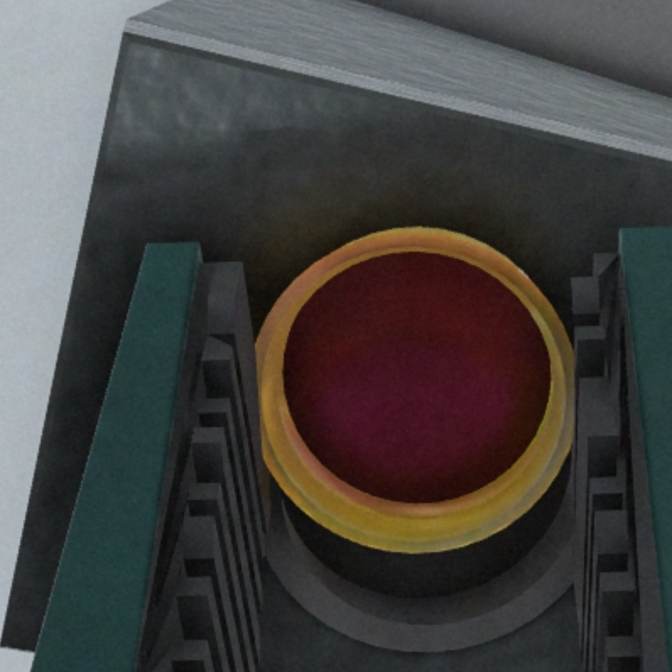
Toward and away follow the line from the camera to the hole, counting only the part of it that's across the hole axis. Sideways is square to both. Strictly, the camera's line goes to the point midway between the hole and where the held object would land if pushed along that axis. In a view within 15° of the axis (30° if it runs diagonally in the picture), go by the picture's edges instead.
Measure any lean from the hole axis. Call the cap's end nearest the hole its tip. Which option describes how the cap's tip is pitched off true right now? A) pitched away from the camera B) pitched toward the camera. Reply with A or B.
A
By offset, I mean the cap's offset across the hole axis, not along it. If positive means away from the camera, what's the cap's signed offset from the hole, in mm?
-12.2 mm
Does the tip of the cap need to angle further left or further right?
Further left
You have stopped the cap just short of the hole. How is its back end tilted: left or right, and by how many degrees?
Left, 8°
